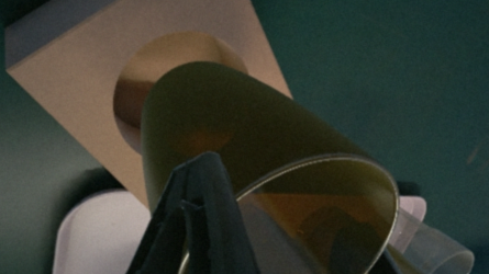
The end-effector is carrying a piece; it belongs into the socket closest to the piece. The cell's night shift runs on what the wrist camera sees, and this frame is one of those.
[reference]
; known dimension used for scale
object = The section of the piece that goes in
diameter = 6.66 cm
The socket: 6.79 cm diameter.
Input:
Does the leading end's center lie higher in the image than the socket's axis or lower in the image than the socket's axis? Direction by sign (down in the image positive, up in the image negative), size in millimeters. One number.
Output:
2.5
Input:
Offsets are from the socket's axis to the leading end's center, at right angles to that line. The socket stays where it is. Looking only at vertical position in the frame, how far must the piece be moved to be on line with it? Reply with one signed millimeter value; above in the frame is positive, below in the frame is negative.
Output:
+2.5 mm
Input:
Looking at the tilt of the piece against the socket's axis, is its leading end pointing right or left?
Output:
Right
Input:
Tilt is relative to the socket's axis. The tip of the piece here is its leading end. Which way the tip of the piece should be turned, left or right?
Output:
It should be turned to the left.
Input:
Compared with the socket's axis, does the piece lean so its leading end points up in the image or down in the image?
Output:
Up
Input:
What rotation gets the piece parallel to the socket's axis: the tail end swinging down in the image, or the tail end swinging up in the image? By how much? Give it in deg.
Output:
Up, 2.9°
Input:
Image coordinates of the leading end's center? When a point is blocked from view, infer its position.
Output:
(197, 112)
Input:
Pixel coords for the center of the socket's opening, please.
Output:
(187, 103)
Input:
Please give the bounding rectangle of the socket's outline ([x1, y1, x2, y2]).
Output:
[113, 31, 251, 164]
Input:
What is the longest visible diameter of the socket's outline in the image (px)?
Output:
142 px
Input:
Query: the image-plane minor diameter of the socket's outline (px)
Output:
129 px
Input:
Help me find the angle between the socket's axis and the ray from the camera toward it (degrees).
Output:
29.2°
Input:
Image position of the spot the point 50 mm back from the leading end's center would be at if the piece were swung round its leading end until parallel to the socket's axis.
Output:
(242, 164)
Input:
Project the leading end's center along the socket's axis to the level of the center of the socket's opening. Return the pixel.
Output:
(192, 107)
